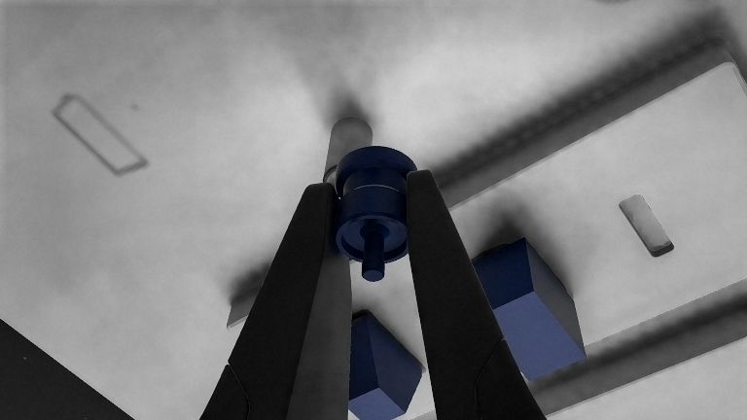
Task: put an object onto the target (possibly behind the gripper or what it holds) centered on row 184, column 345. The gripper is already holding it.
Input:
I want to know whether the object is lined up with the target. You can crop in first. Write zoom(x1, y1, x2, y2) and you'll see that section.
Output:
zoom(300, 60, 560, 320)
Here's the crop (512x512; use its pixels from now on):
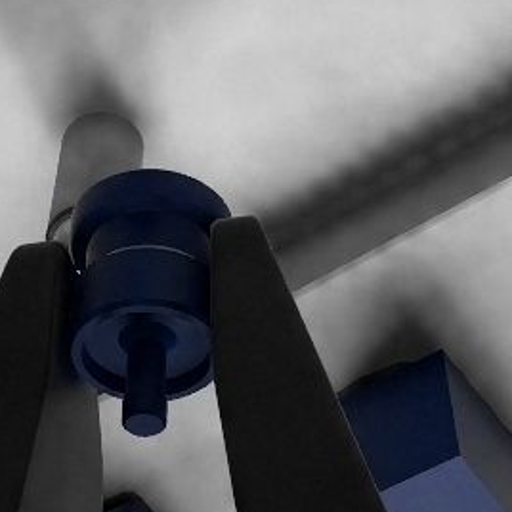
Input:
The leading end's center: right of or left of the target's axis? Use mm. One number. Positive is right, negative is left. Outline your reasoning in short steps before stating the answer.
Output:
Leading end at [152, 224], target at [90, 245]
Gap along the axis ≈ 2.0 mm
Pushed straight on, it lands at [152, 212]
Its miss has a component of 58.7 px right
Scale that way ≈ 11.03 px/mm
Offset = 58.7 / 11.03 = 5.3 mm
=> 5.3
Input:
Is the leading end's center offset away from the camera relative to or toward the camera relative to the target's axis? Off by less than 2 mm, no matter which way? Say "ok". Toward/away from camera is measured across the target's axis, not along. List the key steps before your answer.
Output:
Leading end at [152, 224], target at [90, 245]
Gap along the axis ≈ 2.0 mm
Pushed straight on, it lands at [152, 212]
Its miss has a component of 39.7 px toward the camera
Scale that way ≈ 9.12 px/mm
Offset = 39.7 / 9.12 = 4.4 mm
=> Toward
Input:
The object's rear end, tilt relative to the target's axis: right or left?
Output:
Right
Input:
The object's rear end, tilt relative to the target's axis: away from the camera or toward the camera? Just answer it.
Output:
Away
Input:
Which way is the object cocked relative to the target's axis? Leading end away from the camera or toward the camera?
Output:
Toward
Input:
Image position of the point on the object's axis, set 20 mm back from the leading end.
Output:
[145, 402]
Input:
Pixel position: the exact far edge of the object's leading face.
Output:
[144, 279]
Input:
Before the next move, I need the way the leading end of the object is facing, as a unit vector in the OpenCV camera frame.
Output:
[0.03, -0.74, 0.67]
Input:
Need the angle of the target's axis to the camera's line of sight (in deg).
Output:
35 deg
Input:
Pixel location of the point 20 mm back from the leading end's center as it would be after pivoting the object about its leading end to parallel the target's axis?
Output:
[141, 367]
